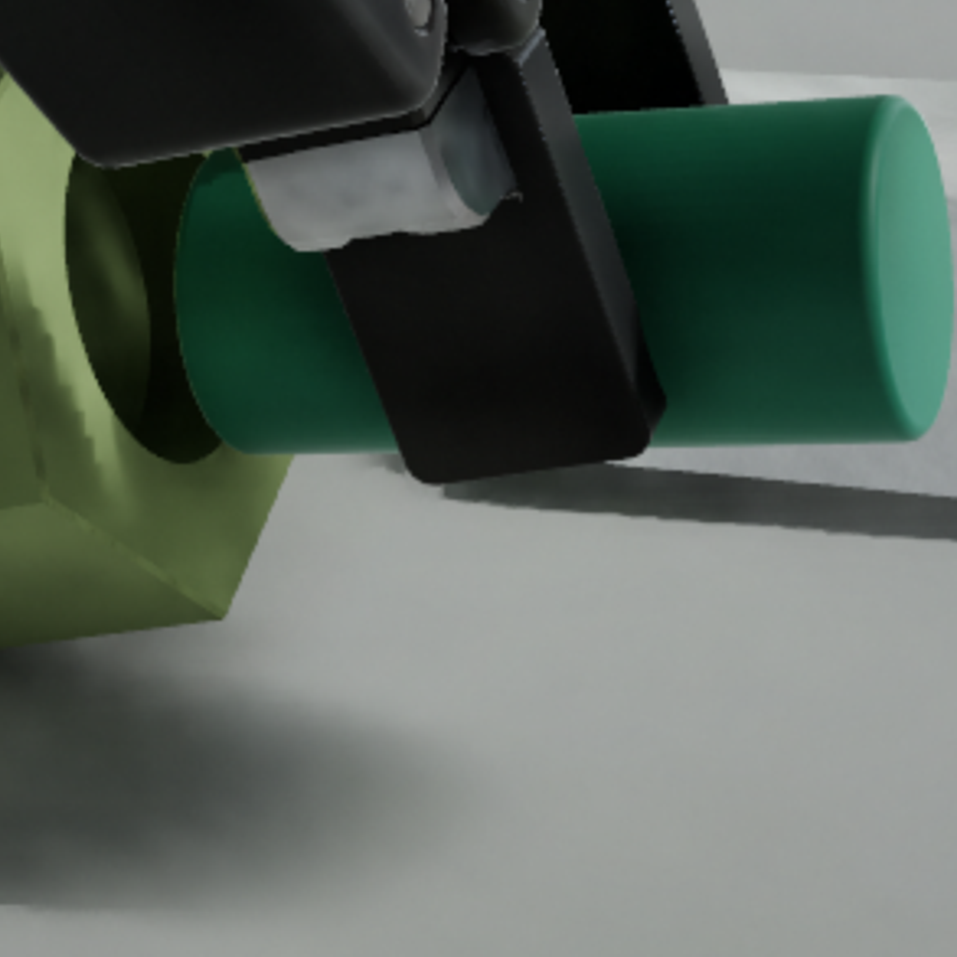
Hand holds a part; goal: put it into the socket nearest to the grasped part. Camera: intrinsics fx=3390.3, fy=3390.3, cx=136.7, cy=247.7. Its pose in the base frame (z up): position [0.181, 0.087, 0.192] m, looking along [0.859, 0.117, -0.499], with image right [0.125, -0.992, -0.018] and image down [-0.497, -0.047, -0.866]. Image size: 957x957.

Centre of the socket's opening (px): (160, 279)
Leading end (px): (237, 295)
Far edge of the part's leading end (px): (300, 283)
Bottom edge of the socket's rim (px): (194, 462)
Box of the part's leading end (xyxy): [168, 137, 301, 455]
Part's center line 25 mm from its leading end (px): (499, 284)
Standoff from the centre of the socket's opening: 0.5 cm
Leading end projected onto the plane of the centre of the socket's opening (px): (191, 304)
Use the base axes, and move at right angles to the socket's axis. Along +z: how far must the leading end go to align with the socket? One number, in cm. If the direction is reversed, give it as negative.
0.4
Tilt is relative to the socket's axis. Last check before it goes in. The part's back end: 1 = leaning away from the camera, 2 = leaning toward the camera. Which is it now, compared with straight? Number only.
1
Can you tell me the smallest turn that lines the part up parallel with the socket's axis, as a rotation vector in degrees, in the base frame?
[-7, 2, 1]
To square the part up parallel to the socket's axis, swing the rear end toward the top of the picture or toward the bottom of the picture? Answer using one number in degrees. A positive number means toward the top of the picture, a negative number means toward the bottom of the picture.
7
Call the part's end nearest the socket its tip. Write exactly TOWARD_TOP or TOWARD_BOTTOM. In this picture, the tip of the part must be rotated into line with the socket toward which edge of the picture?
TOWARD_BOTTOM
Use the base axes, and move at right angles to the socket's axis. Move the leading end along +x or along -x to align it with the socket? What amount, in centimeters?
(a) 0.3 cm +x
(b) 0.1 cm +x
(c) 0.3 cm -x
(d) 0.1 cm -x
c
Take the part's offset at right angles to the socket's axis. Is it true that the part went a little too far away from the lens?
Yes
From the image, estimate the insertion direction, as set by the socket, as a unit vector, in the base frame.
[0.22, 0.90, -0.37]
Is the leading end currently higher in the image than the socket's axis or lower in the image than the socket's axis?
Lower
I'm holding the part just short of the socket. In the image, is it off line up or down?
down
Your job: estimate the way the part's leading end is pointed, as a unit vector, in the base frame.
[0.24, 0.94, -0.24]
